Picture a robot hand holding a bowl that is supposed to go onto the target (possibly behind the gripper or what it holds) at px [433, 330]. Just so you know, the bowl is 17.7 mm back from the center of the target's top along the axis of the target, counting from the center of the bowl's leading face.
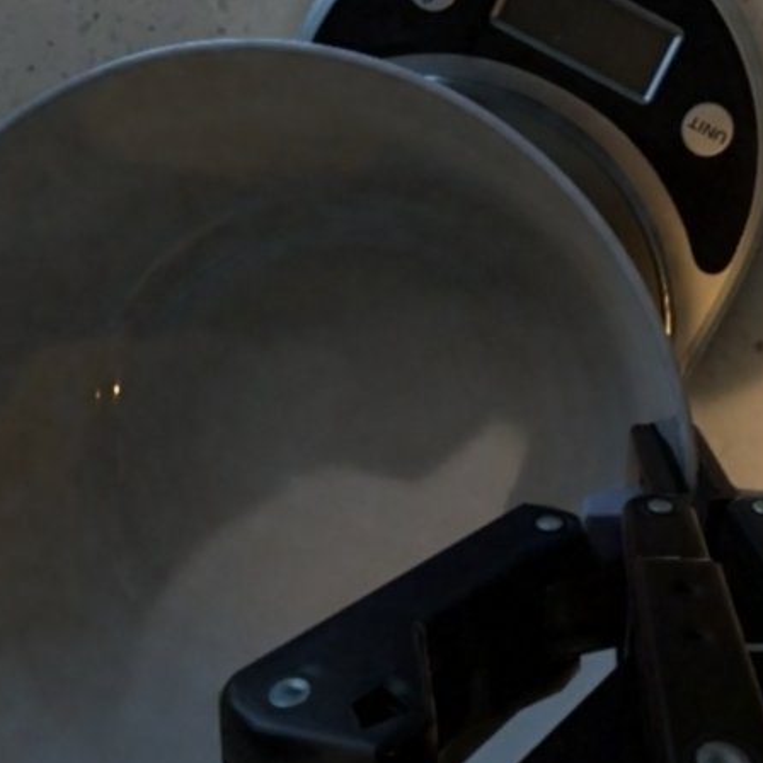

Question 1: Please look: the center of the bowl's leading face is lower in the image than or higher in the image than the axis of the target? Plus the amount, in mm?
Lower, 30.0 mm
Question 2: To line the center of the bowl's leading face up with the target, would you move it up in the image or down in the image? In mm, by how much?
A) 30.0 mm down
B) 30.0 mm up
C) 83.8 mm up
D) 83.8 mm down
B
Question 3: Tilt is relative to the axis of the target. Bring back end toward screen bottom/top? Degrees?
Toward screen bottom, 10°
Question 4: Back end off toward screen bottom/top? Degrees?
Toward screen top, 10°
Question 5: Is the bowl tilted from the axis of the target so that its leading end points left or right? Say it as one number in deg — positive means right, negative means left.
1
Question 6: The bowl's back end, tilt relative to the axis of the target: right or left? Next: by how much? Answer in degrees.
Left, 1 degree
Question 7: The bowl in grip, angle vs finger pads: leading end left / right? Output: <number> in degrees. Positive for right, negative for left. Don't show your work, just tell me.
6
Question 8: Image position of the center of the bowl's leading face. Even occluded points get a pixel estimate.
[357, 444]
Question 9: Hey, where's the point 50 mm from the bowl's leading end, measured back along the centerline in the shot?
[284, 479]
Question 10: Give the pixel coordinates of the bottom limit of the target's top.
[440, 549]
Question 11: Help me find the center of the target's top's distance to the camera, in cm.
23.0 cm
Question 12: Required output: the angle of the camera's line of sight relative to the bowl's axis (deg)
20 degrees
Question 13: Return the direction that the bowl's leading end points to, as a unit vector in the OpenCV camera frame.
[0.09, -0.07, 0.99]
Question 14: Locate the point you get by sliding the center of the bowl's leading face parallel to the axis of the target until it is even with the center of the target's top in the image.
[373, 425]
